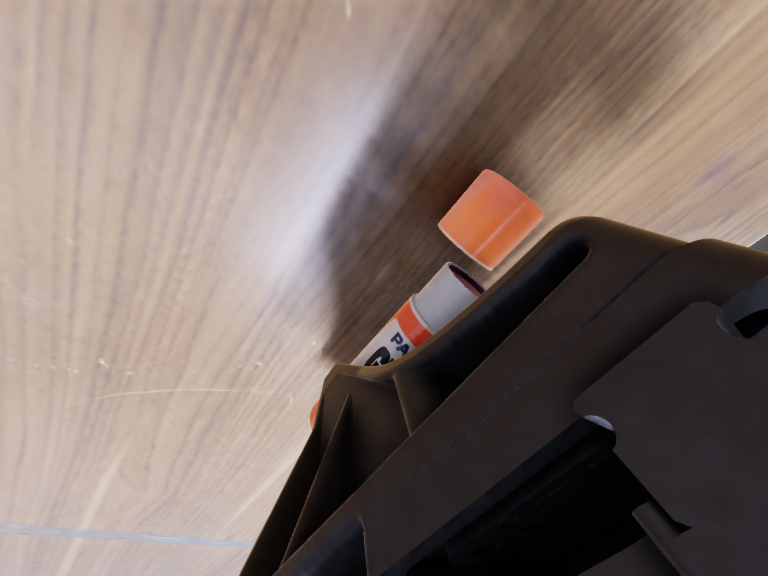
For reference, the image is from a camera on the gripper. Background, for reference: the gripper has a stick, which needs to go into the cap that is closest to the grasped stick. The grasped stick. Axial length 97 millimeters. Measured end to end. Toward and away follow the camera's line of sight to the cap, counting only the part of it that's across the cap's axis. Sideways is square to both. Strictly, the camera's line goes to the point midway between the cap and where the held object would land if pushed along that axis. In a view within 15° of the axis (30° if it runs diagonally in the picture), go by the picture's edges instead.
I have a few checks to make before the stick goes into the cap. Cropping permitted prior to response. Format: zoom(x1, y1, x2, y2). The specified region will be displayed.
zoom(350, 200, 580, 430)
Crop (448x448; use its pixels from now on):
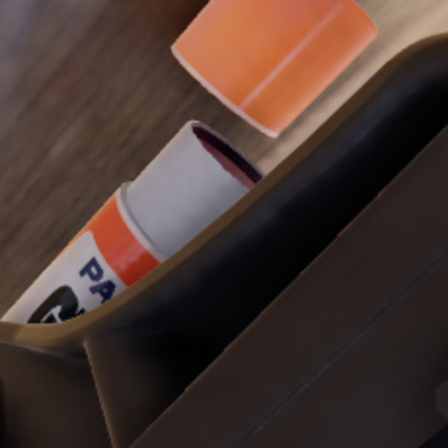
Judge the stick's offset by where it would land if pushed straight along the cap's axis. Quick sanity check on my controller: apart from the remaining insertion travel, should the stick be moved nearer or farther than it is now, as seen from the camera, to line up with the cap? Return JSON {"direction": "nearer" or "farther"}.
{"direction": "farther"}
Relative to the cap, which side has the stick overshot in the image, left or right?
Right
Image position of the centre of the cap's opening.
(222, 91)
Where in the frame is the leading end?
(239, 163)
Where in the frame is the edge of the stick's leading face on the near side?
(232, 176)
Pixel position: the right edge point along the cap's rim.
(272, 133)
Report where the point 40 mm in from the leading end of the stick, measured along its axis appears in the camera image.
(104, 297)
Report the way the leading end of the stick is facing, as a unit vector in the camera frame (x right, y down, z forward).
[0.59, -0.71, -0.40]
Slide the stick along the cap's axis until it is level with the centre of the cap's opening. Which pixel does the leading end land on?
(265, 137)
